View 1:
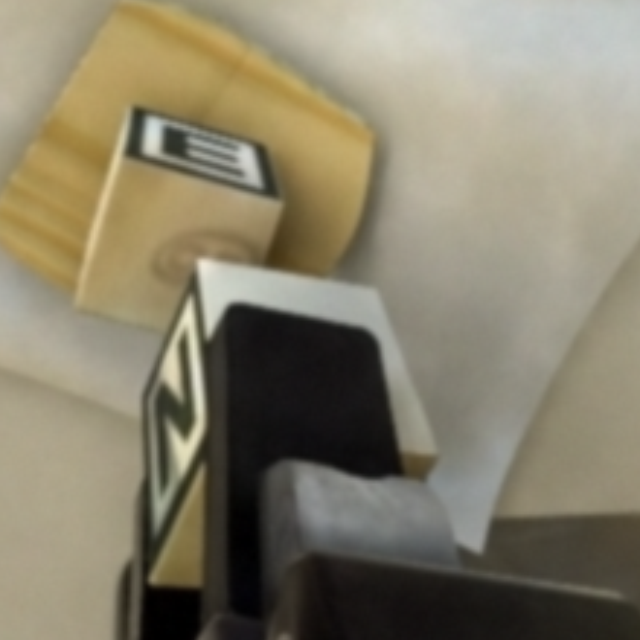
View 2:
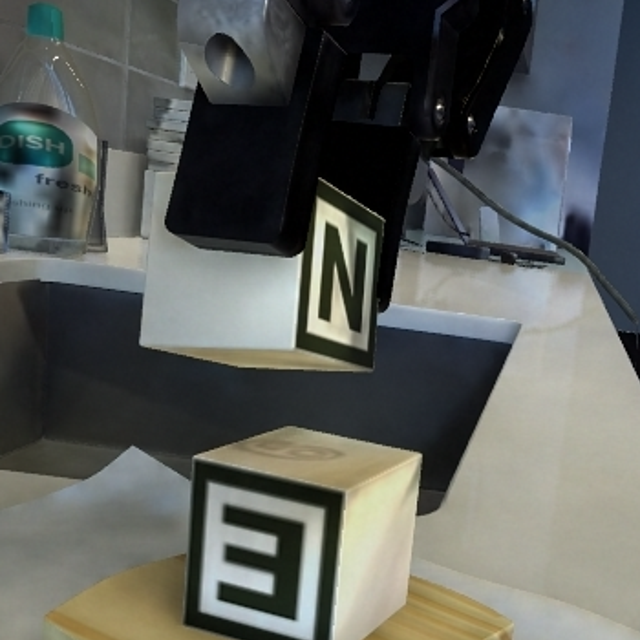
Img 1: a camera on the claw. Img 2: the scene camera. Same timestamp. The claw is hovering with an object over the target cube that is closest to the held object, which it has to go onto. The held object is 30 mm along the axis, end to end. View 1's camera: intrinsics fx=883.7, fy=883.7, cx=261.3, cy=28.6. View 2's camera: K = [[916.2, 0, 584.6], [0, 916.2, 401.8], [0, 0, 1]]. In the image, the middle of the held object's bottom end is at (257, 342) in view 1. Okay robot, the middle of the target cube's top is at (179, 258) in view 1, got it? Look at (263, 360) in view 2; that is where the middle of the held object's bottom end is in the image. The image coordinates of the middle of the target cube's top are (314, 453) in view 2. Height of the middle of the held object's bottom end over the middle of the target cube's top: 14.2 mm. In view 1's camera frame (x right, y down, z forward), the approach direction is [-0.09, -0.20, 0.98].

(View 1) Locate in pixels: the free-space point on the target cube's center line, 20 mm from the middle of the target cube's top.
(179, 319)

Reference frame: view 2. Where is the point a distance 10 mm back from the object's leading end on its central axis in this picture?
(268, 306)

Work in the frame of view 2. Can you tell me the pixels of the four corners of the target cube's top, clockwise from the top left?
(187, 454), (288, 424), (425, 452), (347, 489)

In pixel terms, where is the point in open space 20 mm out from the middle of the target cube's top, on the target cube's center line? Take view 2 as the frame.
(324, 343)

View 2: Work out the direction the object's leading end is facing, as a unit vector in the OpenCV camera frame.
[-0.06, 1.00, -0.08]

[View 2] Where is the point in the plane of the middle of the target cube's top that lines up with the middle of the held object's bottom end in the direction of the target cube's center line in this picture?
(258, 435)

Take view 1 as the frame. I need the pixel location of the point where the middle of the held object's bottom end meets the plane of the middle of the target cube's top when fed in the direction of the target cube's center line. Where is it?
(250, 297)

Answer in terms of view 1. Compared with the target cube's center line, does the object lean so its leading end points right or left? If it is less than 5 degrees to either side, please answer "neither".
neither

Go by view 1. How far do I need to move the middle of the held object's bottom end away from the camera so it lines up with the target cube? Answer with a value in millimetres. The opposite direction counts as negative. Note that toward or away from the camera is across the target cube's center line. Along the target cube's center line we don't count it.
-8.8

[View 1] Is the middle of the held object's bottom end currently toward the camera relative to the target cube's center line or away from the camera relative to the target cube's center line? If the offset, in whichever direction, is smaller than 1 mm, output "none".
away

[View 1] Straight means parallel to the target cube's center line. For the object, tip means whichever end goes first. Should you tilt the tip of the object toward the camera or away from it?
away

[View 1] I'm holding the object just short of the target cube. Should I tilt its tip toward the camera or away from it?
Away from the camera.

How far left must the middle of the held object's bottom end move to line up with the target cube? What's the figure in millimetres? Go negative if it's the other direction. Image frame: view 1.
11.6

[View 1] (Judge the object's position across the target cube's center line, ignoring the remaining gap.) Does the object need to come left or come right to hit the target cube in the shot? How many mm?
Left, 11.6 mm
